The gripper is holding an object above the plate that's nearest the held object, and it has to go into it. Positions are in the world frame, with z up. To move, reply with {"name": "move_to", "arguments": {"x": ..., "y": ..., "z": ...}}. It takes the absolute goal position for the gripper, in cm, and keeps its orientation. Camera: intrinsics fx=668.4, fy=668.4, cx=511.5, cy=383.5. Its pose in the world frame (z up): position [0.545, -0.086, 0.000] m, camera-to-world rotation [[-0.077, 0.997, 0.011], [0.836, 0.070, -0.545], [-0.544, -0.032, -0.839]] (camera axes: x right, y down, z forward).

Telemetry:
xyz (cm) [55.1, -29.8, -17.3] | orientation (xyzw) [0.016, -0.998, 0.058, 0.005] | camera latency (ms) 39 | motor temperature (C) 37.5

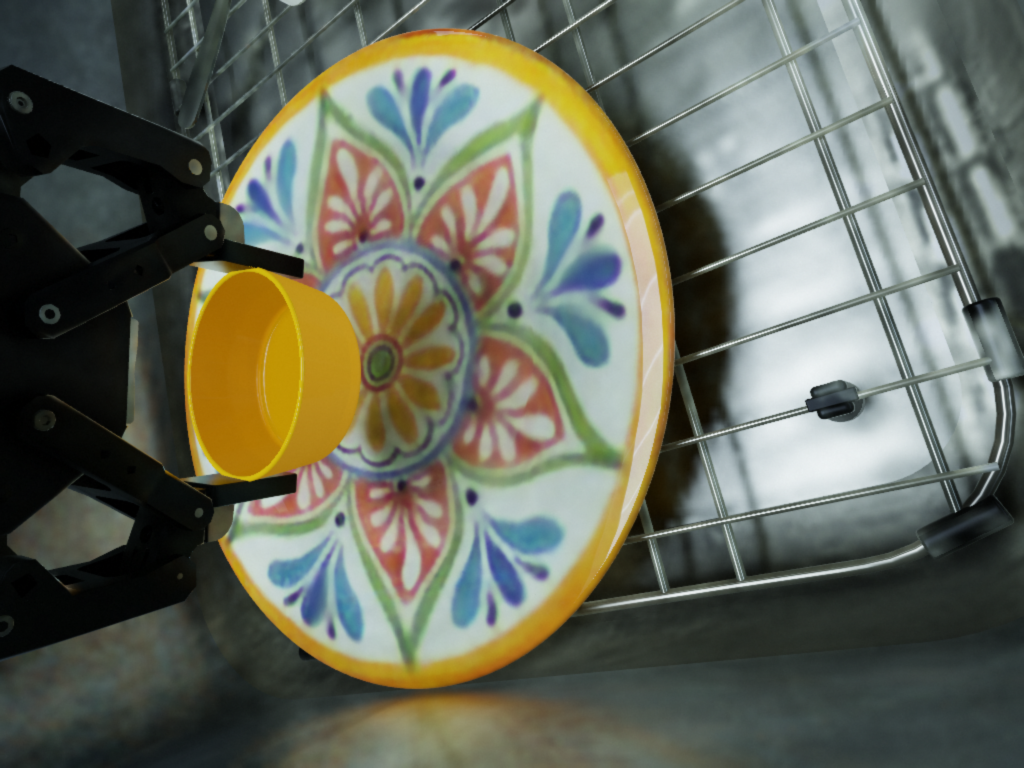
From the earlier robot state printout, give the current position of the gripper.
[55.1, -29.8, -17.3]
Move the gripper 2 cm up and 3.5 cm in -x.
{"name": "move_to", "arguments": {"x": 51.6, "y": -29.8, "z": -15.3}}
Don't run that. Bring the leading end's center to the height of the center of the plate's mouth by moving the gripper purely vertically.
{"name": "move_to", "arguments": {"x": 55.1, "y": -29.8, "z": -20.2}}
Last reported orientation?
[0.016, -0.998, 0.058, 0.005]
